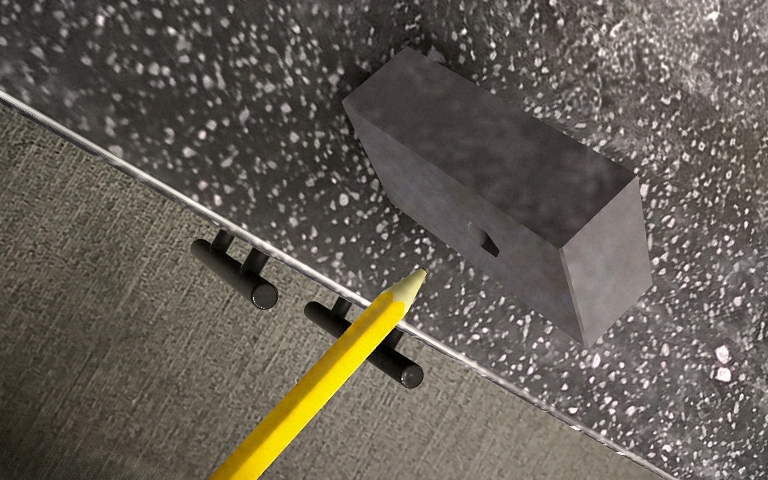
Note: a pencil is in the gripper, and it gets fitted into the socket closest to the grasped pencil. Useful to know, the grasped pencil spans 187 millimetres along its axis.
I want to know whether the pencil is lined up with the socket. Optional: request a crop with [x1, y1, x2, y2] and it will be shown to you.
[320, 90, 570, 340]
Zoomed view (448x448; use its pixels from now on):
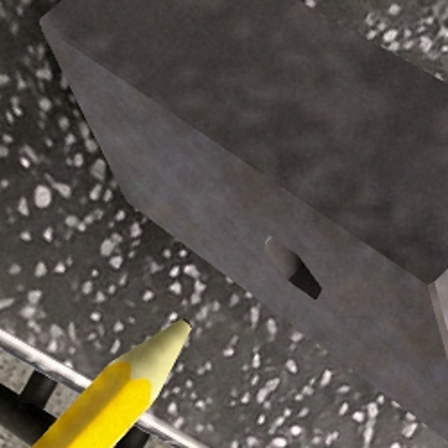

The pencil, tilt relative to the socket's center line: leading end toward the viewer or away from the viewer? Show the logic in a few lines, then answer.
If it were straight, the pencil would be seen about 78° from end-on
It's seen about 68° from end-on
Its back end leans 78 - 68 = 10° toward the viewer, so its leading end points away from the viewer
Answer: Away

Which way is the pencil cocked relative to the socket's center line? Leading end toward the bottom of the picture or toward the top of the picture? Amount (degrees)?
Up, 4 deg

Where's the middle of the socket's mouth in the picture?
(292, 267)

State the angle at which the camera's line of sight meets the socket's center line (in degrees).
73 deg

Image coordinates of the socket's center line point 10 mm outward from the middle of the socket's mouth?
(235, 320)

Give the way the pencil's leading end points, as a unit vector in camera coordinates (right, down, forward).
[0.64, -0.67, 0.37]

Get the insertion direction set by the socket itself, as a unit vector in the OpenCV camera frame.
[0.73, -0.66, 0.20]

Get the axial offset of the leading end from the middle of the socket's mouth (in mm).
14.8 mm

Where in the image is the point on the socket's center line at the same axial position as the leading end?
(207, 346)

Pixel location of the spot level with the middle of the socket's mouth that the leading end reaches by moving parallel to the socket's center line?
(271, 244)
